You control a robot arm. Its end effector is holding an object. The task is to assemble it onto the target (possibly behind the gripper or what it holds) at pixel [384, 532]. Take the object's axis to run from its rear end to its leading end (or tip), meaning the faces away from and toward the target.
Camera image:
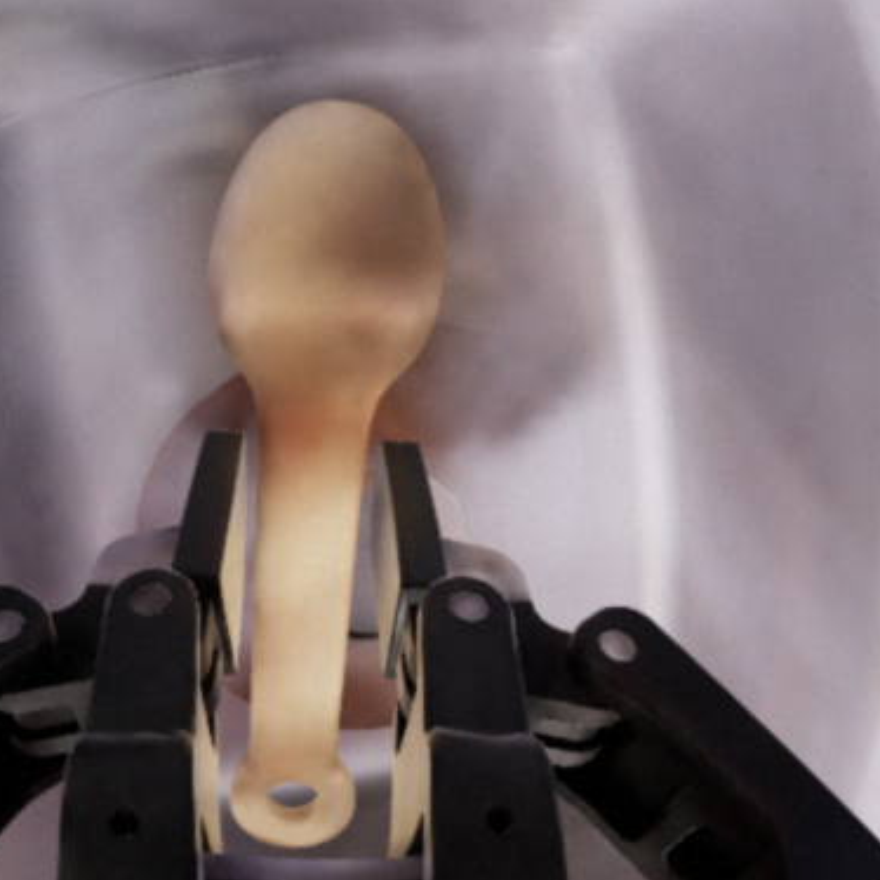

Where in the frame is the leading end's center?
(296, 508)

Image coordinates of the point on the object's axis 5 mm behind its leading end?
(296, 514)

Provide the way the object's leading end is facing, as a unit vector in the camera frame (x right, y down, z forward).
[-0.10, -0.19, 0.98]

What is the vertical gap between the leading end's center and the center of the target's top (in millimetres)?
2 mm

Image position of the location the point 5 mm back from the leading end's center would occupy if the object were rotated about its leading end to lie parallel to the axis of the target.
(295, 514)

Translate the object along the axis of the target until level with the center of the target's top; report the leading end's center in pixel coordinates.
(296, 505)

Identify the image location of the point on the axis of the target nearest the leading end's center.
(386, 535)

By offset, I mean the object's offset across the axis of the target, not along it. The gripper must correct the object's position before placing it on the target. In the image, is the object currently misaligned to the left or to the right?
To the left

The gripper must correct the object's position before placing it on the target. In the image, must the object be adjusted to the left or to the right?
To the right

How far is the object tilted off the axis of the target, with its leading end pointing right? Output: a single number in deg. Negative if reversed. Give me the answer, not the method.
0

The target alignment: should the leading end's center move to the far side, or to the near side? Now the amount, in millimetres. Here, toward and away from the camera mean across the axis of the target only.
Far side, 10 mm

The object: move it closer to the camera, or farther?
Farther
